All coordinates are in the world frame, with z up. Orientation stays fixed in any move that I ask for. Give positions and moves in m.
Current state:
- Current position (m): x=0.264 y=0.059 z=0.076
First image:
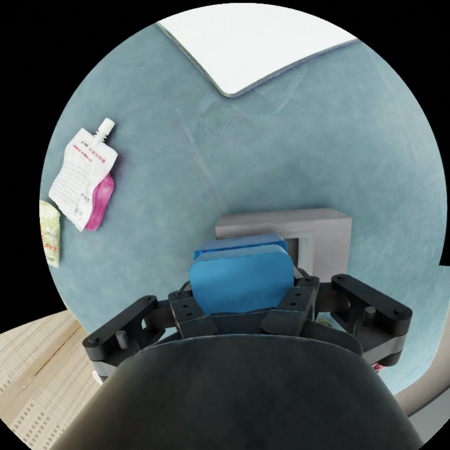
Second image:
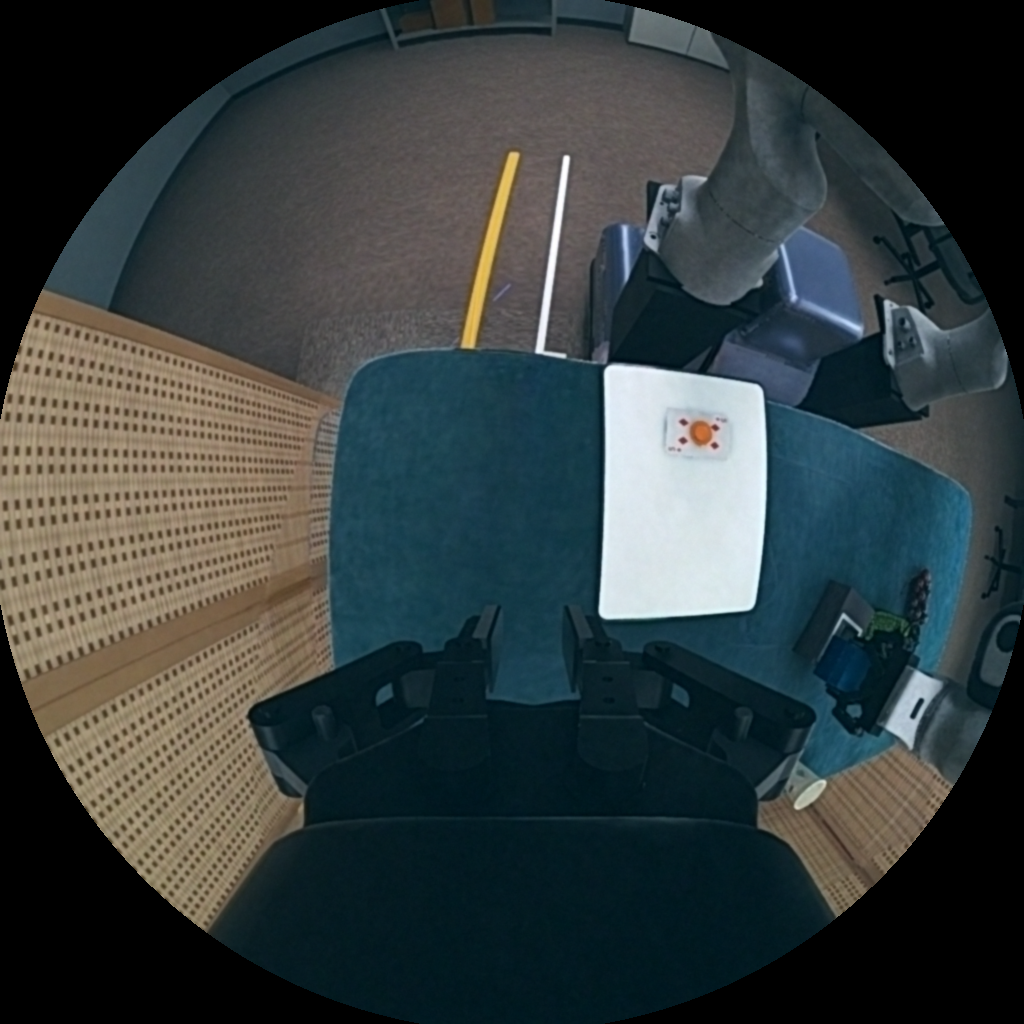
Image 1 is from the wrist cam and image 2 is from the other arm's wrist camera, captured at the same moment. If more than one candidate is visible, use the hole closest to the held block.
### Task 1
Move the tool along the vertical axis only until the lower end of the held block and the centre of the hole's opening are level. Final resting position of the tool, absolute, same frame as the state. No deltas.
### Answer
x=0.264 y=0.059 z=0.068
